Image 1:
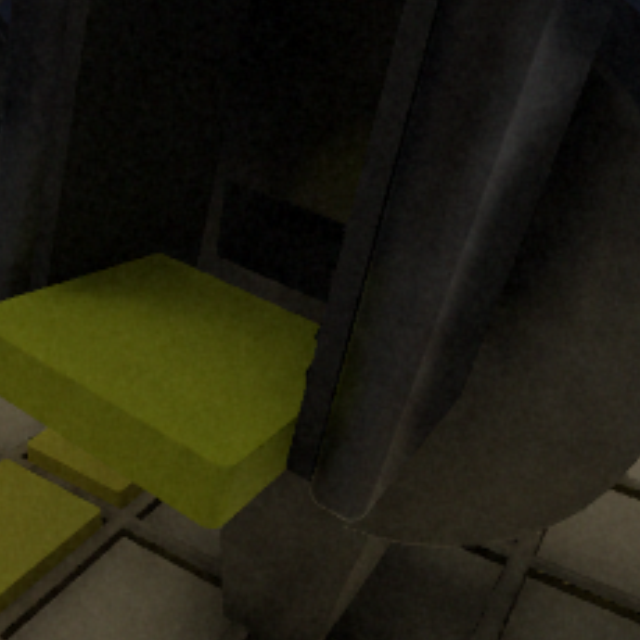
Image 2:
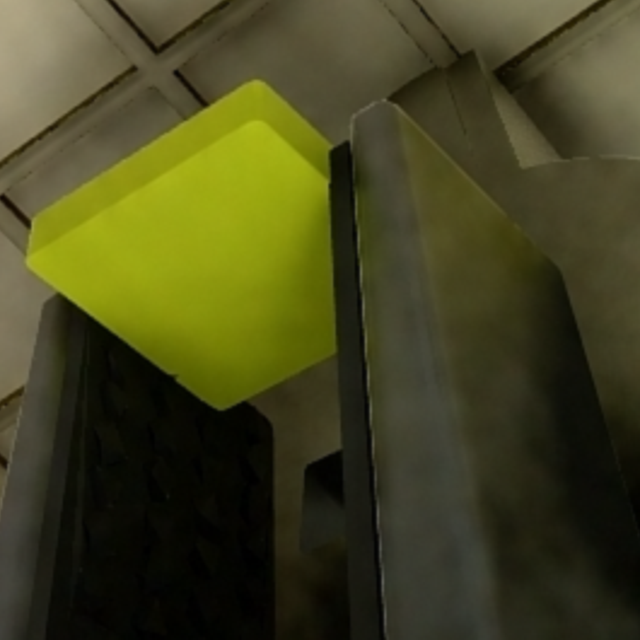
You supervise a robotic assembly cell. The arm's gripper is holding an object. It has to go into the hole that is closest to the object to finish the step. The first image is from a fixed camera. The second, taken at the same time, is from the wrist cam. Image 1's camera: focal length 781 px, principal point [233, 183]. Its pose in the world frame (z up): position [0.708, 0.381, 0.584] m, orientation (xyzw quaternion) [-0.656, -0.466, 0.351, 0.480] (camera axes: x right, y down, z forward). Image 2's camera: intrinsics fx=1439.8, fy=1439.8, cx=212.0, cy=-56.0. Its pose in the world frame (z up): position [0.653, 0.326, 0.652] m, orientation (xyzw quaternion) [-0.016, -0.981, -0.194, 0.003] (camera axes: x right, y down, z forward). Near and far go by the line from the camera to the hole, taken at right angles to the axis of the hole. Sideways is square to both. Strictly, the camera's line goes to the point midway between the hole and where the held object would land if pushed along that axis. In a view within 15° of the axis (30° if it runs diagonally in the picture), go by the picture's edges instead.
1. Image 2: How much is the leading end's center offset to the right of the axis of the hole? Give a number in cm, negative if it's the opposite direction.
-0.02
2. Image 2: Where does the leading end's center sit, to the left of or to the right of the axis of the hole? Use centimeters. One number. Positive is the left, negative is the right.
0.02
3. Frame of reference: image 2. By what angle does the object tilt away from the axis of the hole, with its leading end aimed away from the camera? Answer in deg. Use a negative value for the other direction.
7
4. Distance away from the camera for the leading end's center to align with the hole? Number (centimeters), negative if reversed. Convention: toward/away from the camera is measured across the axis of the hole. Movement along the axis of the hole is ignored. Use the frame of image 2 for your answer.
-0.05
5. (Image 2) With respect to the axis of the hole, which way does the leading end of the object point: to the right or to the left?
Right
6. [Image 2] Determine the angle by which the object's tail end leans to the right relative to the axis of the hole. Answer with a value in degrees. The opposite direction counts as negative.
-6
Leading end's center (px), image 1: [255, 319]
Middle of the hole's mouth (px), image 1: [329, 262]
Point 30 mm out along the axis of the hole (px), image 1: [156, 380]
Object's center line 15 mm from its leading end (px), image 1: [161, 368]
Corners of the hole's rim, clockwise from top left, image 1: [225, 179], [469, 270], [446, 356], [216, 255]
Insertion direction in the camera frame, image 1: [0.57, -0.25, 0.78]
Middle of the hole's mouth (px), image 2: [437, 447]
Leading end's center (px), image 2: [329, 334]
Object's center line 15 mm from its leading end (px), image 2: [217, 239]
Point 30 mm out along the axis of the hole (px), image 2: [232, 225]
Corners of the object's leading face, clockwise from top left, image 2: [219, 369], [445, 249], [452, 294], [218, 415]
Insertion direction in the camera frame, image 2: [0.62, 0.72, 0.31]
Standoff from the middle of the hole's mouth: 1.58 cm
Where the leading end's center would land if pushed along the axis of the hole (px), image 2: [433, 446]
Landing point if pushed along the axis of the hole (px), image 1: [332, 266]
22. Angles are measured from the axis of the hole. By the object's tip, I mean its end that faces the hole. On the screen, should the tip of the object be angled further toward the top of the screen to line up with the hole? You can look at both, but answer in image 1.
Yes
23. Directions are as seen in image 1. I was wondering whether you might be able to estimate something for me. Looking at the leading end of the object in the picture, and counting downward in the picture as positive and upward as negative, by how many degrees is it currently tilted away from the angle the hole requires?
+4°
